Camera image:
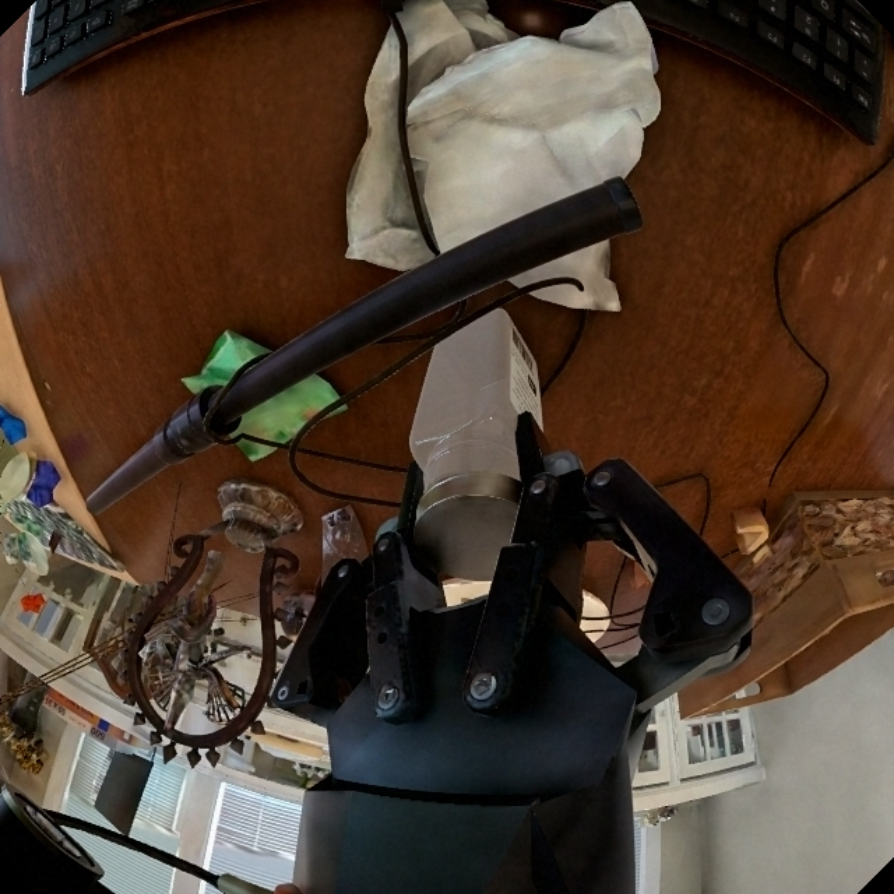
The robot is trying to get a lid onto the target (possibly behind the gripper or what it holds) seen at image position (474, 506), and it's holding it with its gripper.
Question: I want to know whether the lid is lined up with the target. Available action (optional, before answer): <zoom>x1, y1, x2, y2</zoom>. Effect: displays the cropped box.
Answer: <zoom>370, 380, 600, 610</zoom>
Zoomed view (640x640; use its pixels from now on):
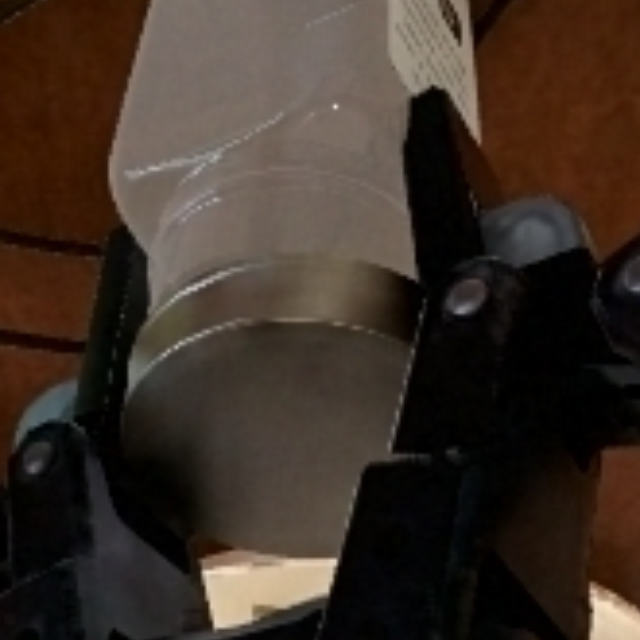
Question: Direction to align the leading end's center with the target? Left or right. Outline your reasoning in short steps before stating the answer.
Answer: Leading end at [308, 389], target at [289, 350]
Gap along the axis ≈ 3.9 mm
Pushed straight on, it lands at [309, 365]
Its miss has a component of 20.3 px right
Scale that way ≈ 7.95 px/mm
Offset = 20.3 / 7.95 = 2.6 mm
So: Left
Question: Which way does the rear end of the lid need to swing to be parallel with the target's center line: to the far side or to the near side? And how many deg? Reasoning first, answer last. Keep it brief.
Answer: If it were straight, the lid would be seen about 52° from end-on
It's seen about 46° from end-on
Its rear end leans 52 - 46 = 6° to the near side, so its leading end points to the far side
So: 6° to the far side
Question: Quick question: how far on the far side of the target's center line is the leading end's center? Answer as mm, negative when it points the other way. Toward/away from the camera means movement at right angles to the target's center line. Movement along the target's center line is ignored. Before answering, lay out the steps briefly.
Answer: Leading end at [308, 389], target at [289, 350]
Gap along the axis ≈ 3.9 mm
Pushed straight on, it lands at [309, 365]
Its miss has a component of 13.9 px to the far side
Scale that way ≈ 5.0 px/mm
Offset = 13.9 / 5.0 = 2.8 mm
So: 2.8
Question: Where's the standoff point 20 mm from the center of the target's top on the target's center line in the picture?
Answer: [280, 485]
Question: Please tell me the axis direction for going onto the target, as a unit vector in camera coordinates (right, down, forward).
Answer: [0.09, -0.67, 0.73]
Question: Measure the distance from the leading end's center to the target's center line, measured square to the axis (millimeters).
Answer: 3.8
